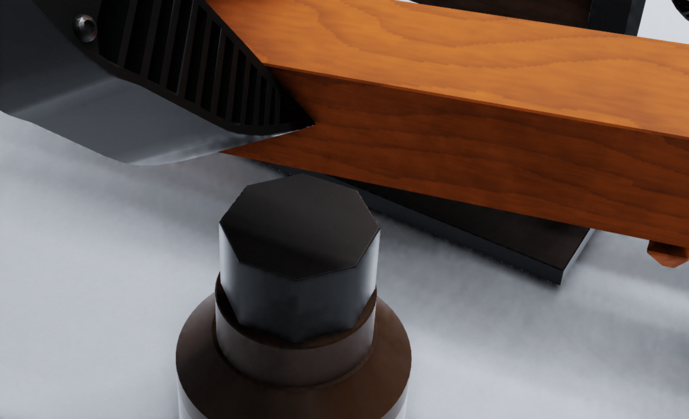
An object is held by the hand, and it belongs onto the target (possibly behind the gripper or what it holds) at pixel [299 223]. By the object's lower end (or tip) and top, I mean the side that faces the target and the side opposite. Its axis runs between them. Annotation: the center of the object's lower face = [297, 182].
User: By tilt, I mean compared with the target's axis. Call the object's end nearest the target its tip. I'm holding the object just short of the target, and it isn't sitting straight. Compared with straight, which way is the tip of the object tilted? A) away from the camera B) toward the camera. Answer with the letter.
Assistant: A
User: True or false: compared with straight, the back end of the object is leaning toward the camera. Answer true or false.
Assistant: true
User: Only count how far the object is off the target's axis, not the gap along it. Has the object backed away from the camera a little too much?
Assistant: No
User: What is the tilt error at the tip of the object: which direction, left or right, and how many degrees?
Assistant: Right, 11°
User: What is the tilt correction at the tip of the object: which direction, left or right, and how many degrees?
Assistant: Left, 11°
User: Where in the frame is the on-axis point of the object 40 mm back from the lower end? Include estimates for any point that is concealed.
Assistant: [256, 23]
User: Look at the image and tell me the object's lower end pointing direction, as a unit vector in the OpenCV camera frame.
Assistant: [0.12, 0.65, 0.75]
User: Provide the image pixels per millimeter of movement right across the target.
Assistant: 5.0
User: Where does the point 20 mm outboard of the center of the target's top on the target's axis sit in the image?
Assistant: [301, 145]
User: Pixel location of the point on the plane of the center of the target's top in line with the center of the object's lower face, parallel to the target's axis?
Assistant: [295, 229]
